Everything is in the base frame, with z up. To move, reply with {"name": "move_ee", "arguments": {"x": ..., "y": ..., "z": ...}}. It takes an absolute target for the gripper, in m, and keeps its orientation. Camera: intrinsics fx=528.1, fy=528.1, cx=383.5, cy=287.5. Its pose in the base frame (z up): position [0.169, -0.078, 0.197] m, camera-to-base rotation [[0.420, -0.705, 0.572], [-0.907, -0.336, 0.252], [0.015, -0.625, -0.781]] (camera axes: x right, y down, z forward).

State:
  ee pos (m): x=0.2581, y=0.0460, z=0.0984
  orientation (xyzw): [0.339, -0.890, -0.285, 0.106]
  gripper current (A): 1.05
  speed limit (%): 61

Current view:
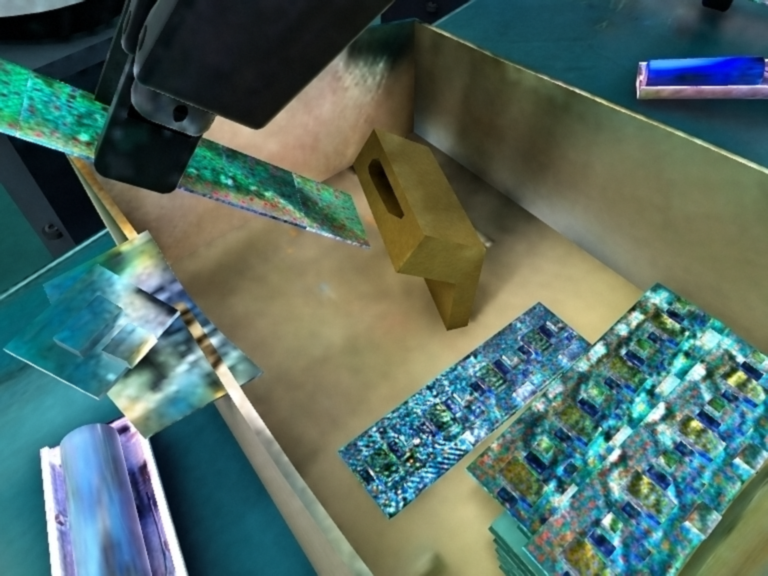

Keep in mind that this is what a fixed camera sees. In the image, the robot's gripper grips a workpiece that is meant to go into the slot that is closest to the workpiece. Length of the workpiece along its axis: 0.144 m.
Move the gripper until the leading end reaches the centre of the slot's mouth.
{"name": "move_ee", "arguments": {"x": 0.2658, "y": 0.0376, "z": 0.1117}}

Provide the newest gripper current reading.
1.05 A
